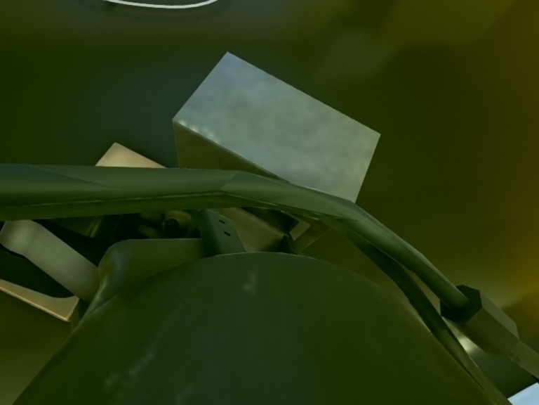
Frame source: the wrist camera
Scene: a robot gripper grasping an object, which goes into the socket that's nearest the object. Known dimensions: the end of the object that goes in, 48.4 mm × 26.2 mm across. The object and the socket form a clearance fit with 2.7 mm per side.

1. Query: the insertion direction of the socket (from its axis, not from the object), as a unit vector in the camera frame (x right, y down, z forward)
[0.42, -0.80, 0.42]

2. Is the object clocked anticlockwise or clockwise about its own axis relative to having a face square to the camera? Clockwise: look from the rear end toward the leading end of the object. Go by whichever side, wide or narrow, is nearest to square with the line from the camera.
clockwise

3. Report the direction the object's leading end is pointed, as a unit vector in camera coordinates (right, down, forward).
[0.42, -0.83, 0.38]

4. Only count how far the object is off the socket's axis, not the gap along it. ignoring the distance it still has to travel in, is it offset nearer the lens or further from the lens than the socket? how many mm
nearer the lens, 7.8 mm

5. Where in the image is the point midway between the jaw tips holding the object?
(243, 224)

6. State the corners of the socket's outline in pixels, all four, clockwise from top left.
(217, 177), (299, 221), (285, 236), (215, 198)

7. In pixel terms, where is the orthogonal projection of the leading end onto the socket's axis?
(247, 222)

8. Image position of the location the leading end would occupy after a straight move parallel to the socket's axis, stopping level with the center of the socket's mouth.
(256, 205)

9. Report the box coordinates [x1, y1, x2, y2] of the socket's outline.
[215, 177, 299, 236]

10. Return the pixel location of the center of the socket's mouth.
(254, 209)

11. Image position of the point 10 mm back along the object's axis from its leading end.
(241, 233)

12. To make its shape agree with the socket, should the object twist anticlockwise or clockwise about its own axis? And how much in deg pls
anticlockwise, 11°

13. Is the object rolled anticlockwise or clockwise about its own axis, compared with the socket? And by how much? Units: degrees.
clockwise, 11°

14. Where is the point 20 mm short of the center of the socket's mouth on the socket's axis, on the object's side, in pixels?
(239, 236)

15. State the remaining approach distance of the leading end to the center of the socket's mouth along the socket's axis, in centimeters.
1.03 cm

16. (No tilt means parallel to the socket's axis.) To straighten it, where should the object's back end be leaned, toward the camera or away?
It should be leaned toward the camera.

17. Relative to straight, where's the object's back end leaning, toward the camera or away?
It's leaning away from the camera.

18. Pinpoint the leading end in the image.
(249, 219)

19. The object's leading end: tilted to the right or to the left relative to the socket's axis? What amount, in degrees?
left, 1°
